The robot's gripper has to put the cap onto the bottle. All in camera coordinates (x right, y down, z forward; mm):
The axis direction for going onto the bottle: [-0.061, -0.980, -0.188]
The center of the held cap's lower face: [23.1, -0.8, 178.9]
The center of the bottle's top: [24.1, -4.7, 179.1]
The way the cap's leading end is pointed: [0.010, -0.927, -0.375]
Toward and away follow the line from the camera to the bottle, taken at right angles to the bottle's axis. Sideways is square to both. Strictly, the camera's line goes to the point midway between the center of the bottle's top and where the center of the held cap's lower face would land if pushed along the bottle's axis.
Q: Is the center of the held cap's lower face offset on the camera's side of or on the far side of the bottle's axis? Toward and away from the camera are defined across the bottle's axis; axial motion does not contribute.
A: camera's side
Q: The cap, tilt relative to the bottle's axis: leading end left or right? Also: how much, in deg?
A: 5.4° right
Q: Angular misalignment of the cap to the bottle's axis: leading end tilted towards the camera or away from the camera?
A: towards
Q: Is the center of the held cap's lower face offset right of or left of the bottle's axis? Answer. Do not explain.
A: left
